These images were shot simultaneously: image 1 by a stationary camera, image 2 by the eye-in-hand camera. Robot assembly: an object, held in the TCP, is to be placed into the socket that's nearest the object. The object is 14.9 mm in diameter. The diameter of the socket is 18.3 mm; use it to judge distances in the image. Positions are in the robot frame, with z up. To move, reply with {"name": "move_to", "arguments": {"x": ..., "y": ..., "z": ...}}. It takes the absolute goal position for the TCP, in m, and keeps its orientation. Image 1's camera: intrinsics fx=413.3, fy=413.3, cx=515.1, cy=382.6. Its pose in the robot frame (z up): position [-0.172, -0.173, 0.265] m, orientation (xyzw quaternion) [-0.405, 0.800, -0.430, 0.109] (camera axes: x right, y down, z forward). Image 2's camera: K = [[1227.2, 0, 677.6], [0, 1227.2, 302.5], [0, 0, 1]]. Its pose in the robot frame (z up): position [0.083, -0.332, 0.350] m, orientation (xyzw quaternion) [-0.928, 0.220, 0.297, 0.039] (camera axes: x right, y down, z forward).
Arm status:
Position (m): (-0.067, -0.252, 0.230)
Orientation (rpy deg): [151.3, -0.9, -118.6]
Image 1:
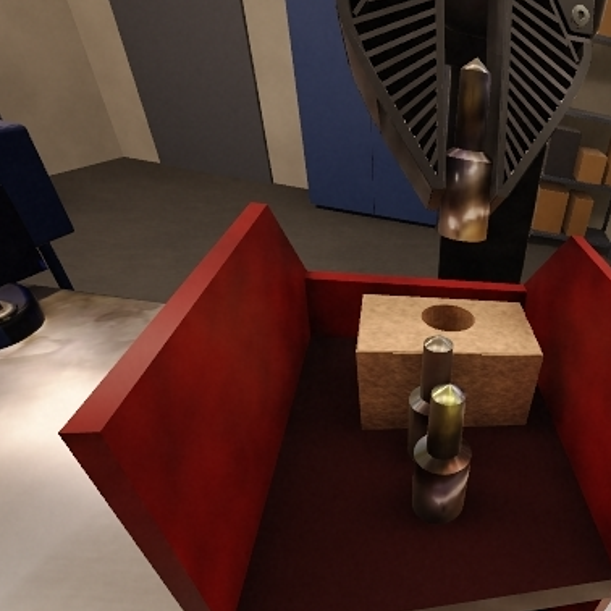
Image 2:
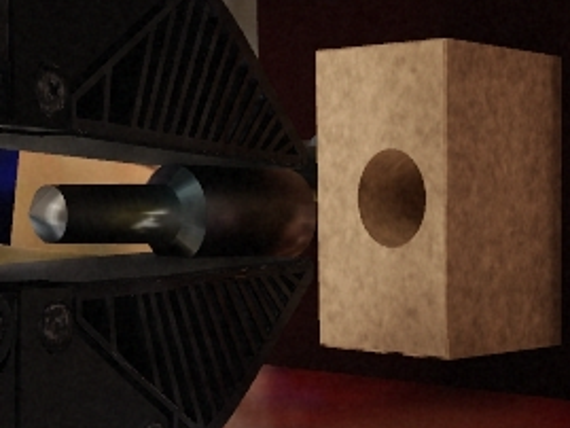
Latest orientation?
[151.3, -0.9, -118.6]
